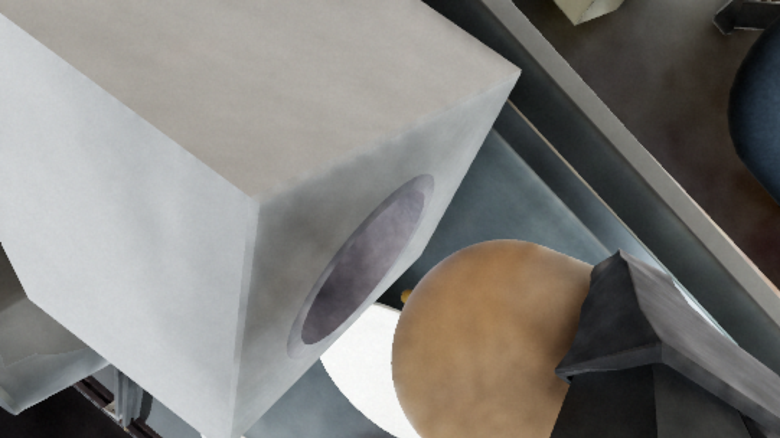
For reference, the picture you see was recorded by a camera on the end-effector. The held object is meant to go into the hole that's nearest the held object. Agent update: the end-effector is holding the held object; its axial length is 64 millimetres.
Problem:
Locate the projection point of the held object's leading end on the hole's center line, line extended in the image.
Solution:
(411,300)
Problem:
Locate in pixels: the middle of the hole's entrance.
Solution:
(368,269)
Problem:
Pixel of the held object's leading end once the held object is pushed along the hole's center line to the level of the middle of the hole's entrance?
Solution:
(345,251)
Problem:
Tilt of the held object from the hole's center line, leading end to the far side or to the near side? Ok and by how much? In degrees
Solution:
1 deg to the near side
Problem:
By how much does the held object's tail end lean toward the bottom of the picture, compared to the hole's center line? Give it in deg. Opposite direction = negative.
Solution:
-6
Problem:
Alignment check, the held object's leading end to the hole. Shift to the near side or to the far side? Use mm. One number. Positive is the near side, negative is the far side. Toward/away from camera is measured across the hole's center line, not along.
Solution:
-24.8
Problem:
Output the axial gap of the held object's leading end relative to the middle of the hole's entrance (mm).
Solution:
13.5
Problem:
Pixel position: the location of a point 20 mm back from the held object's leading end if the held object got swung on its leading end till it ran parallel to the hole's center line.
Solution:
(488,356)
